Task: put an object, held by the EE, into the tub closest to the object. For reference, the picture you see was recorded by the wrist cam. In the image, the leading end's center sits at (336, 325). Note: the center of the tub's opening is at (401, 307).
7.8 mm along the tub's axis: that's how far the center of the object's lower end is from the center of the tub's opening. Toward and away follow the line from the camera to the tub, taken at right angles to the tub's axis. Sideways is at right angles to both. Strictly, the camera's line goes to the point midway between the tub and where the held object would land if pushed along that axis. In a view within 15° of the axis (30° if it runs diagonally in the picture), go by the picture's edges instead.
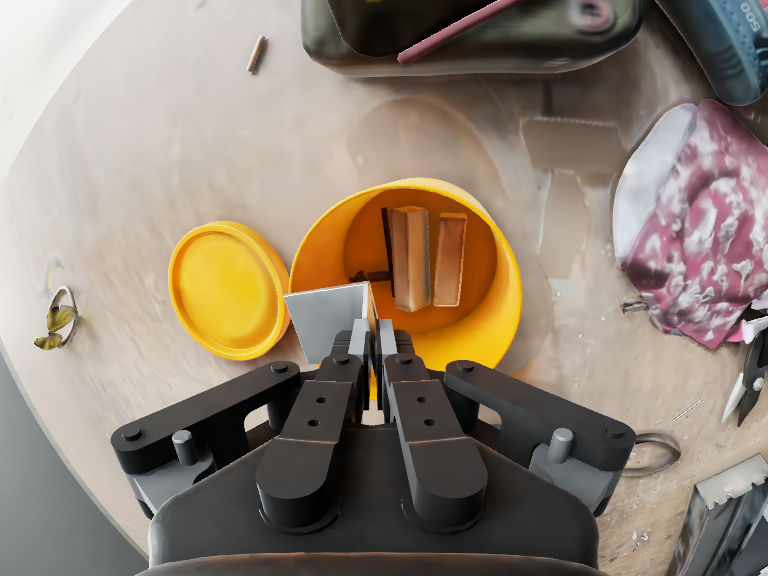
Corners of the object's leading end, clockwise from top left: (284, 294), (369, 278), (386, 353), (308, 365)
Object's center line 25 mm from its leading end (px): (330, 353)
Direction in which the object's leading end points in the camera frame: [-0.01, -0.39, 0.92]
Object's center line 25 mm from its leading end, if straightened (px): (318, 350)
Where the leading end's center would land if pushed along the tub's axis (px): (341, 318)
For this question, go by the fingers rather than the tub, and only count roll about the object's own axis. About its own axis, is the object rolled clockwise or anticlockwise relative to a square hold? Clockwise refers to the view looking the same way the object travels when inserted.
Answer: Anticlockwise
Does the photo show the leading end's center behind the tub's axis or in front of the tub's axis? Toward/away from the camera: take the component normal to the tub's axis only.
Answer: Behind
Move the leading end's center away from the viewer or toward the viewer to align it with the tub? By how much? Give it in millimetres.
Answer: Toward, 21.8 mm
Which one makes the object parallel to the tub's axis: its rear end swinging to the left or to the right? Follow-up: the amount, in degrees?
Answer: Left, 12°
